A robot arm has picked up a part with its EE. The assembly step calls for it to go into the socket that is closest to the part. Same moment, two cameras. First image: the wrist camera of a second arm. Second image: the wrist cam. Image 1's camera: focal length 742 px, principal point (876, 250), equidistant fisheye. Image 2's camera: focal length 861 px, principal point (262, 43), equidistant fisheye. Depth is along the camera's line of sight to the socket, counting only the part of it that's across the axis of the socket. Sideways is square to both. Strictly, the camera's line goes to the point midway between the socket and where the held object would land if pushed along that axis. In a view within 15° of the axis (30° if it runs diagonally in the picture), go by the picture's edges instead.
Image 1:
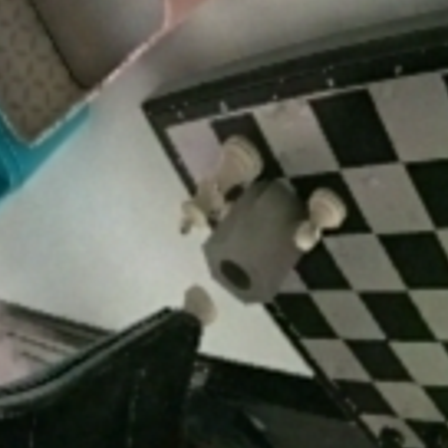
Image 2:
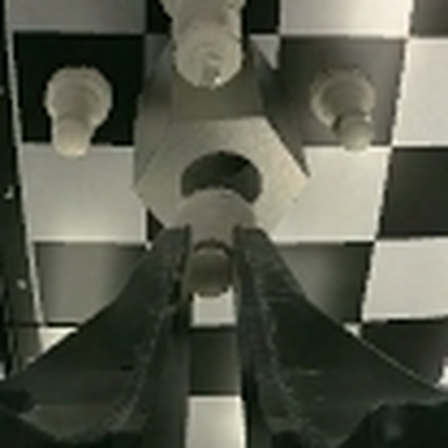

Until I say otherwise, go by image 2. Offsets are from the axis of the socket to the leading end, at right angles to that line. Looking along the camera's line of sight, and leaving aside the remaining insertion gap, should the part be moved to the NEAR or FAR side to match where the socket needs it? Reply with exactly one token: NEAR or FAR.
FAR

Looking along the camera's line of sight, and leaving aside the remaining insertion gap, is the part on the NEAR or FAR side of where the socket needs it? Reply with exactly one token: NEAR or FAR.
NEAR

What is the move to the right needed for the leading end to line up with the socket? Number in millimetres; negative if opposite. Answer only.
1.8

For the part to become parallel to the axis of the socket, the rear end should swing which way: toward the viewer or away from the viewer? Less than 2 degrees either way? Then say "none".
Away

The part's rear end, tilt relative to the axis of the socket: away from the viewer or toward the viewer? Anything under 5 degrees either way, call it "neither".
Toward
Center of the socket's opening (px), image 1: (235, 275)
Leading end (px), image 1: (204, 302)
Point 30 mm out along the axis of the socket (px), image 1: (196, 332)
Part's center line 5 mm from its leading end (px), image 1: (195, 309)
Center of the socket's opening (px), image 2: (221, 185)
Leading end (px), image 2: (215, 227)
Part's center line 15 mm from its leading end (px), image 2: (211, 260)
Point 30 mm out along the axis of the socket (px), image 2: (230, 282)
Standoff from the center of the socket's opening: 18.1 mm
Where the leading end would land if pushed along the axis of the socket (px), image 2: (211, 172)
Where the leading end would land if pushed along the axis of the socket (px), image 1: (227, 268)

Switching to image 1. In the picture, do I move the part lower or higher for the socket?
Move it lower in the picture.

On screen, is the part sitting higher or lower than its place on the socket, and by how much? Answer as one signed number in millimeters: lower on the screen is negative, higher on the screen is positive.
+3.9 mm
